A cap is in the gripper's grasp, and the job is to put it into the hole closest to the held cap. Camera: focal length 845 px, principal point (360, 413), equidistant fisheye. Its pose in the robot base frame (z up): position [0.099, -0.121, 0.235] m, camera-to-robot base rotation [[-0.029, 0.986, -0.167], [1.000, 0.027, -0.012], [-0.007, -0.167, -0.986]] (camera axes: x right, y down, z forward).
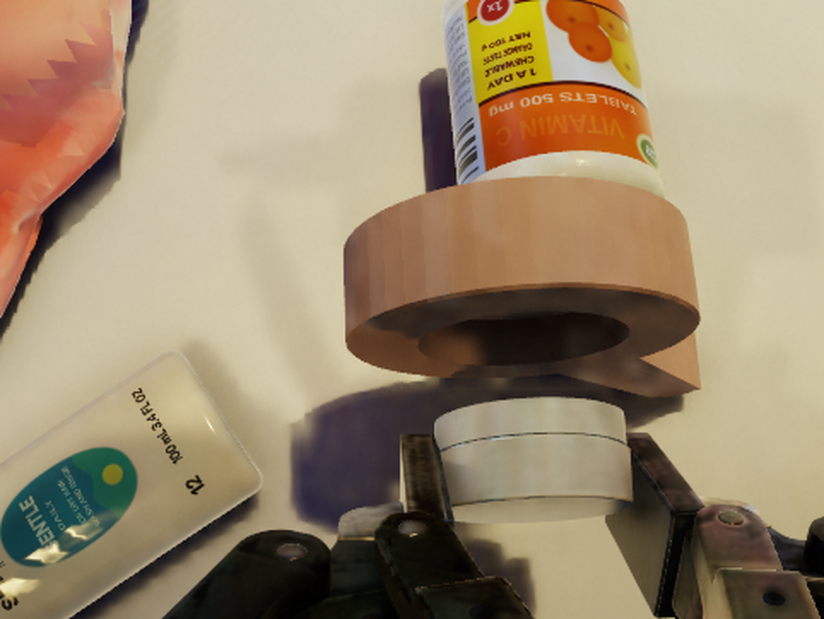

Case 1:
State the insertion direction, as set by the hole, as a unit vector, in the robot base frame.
[-1.00, -0.06, 0.00]
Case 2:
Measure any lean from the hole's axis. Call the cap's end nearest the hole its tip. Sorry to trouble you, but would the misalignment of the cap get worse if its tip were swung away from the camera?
Yes
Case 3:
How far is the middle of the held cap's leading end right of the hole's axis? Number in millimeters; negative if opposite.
-0.1
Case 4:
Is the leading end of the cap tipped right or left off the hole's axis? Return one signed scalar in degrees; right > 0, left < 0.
+1
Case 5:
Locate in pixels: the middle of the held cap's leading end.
(529, 422)
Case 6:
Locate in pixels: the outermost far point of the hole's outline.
(525, 364)
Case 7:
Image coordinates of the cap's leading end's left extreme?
(434, 427)
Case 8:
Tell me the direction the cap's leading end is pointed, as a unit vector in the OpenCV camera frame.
[-0.01, -0.97, 0.24]
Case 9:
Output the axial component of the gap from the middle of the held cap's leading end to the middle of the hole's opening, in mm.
16.4
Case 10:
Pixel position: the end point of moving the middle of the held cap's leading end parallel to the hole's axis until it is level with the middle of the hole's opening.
(523, 341)
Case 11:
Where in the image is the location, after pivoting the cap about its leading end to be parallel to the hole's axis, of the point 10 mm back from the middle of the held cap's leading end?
(532, 472)
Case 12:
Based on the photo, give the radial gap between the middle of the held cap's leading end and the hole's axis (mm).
0.2
